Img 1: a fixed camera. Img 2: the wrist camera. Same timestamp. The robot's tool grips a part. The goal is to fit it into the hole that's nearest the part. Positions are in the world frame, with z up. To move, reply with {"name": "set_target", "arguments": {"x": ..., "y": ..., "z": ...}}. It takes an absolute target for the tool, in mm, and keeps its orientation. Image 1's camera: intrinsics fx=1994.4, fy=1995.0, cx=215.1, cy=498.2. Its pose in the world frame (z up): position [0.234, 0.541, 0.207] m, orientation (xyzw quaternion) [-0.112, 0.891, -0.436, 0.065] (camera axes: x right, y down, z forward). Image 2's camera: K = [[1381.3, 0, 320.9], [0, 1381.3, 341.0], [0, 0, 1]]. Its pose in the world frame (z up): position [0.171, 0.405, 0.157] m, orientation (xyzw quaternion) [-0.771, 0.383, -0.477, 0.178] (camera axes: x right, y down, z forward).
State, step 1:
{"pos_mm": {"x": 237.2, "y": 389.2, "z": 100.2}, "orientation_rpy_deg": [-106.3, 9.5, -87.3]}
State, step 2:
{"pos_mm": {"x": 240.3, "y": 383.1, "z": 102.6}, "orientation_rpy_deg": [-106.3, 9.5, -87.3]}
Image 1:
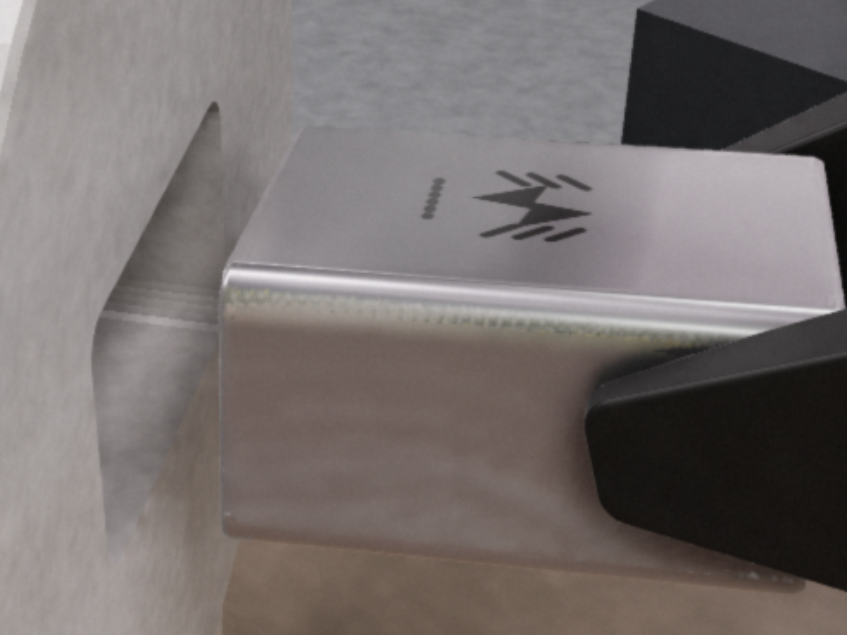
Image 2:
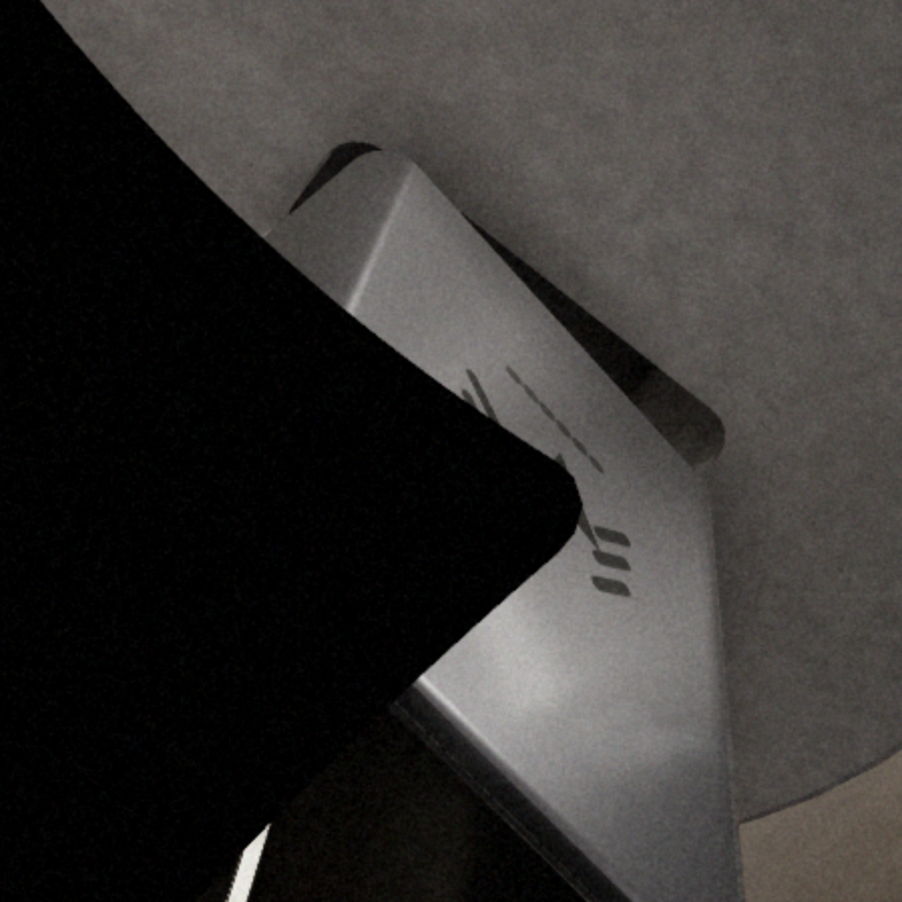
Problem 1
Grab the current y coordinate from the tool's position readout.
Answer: 383.1 mm
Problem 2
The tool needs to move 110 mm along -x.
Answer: {"name": "set_target", "arguments": {"x": 130.3, "y": 383.1, "z": 102.6}}
